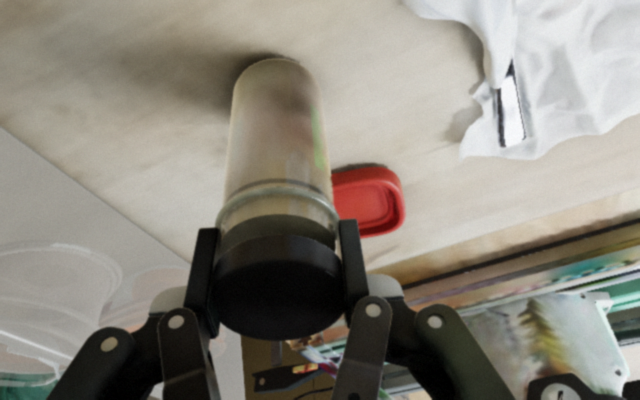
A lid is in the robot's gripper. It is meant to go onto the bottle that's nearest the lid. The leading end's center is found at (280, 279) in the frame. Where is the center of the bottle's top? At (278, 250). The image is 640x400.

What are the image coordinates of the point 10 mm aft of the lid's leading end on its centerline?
(279, 301)

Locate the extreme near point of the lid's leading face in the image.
(279, 233)

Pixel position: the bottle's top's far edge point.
(279, 279)

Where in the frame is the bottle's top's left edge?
(220, 251)

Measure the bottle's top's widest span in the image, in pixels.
115 px

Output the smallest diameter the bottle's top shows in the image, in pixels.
65 px

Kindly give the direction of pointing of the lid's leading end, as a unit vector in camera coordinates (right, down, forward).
[-0.06, -0.66, 0.75]

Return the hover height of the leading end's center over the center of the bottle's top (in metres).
0.0115 m

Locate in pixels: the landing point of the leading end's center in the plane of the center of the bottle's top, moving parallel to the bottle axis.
(279, 254)

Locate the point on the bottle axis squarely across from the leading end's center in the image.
(279, 275)

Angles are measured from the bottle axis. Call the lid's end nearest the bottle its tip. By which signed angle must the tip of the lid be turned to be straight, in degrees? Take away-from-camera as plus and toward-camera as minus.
-8°

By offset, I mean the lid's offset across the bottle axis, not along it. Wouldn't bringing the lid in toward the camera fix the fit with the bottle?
Yes

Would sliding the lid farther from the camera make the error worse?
Yes

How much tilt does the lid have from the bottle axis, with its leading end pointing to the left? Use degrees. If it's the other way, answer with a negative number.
-1

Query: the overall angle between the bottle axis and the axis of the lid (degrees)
8°
